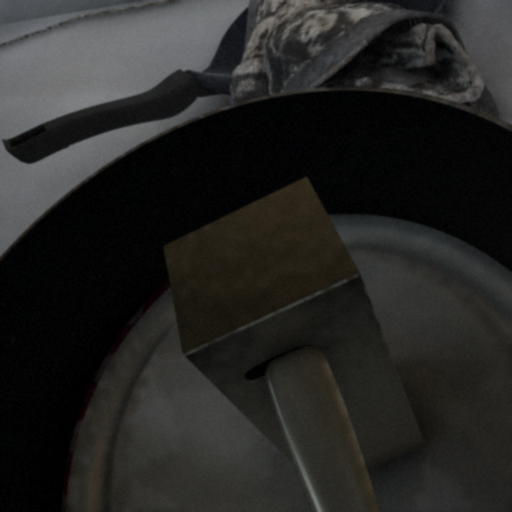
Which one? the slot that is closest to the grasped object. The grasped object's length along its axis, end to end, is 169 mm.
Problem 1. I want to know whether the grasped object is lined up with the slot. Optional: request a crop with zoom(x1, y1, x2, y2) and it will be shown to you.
zoom(160, 232, 440, 512)
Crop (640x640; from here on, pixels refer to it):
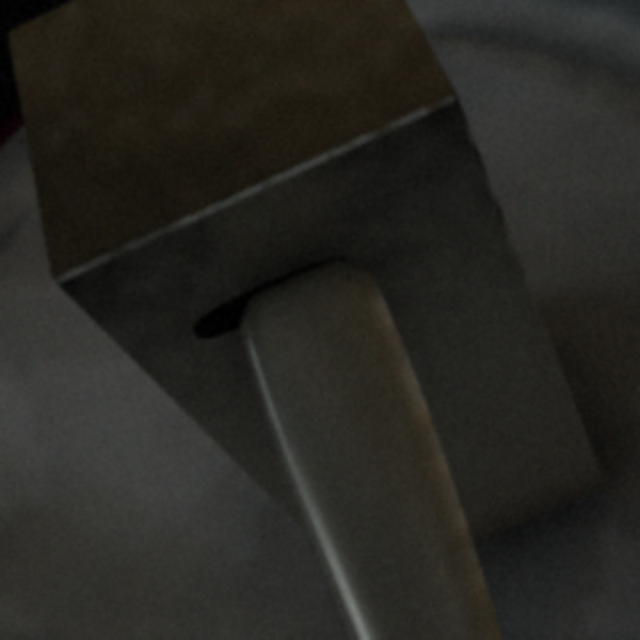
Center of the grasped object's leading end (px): (296, 279)
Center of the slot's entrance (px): (271, 297)
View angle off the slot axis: 57.8°
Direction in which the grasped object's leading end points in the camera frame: [-0.28, -0.76, 0.59]
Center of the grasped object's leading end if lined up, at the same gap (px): (276, 313)
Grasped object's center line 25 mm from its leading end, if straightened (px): (381, 516)
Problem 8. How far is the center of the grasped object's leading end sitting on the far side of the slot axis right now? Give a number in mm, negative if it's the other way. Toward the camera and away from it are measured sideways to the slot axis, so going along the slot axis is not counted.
-4.7
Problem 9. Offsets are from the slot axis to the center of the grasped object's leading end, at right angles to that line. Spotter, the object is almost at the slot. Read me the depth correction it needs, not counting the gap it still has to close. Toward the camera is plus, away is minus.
-4.7 mm
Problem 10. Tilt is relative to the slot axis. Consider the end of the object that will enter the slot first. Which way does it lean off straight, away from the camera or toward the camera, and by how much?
Toward the camera, 7.9°
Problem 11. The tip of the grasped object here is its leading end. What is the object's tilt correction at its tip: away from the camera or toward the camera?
The tip needs 7.9° away from the camera.
